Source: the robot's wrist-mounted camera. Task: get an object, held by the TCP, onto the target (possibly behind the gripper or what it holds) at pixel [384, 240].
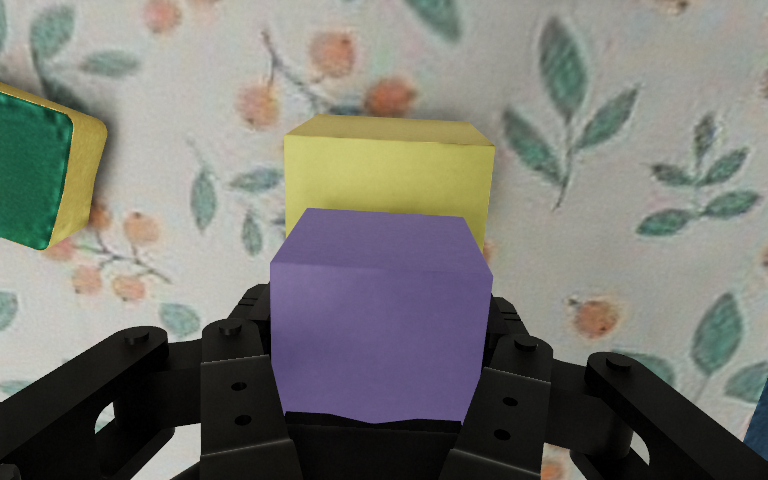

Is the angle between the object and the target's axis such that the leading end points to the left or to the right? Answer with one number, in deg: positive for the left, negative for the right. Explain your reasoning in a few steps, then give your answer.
Leading end at (380, 284)
50 mm back along its center line: (375, 367)
If it were straight, that would be at (372, 372)
The difference has a component of 3.1 px to the right
At about 4.2 px/mm, that's 3.1 / 4.2 = 0.7 mm
Its back end leans asin(0.7 / 50) = 1° that way, so its leading end points to the left
Final answer: 1
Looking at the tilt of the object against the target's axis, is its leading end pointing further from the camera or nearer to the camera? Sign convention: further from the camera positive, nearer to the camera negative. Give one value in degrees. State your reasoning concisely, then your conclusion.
If it were straight, the object would be seen about 25° from end-on
It's seen about 23° from end-on
Its back end leans 25 - 23 = 2° nearer to the camera, so its leading end points further from the camera
Final answer: 2
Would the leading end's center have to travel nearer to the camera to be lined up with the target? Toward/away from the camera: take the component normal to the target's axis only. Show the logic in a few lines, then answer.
Leading end at (380, 284), target at (384, 240)
Gap along the axis ≈ 14.2 mm
Pushed straight on, it lands at (382, 268)
Its miss has a component of 28.3 px further from the camera
Scale that way ≈ 2.62 px/mm
Offset = 28.3 / 2.62 = 10.8 mm
Final answer: yes
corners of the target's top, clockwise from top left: (282, 133), (496, 145), (473, 333), (286, 322)
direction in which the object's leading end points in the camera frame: [0.02, -0.31, 0.95]
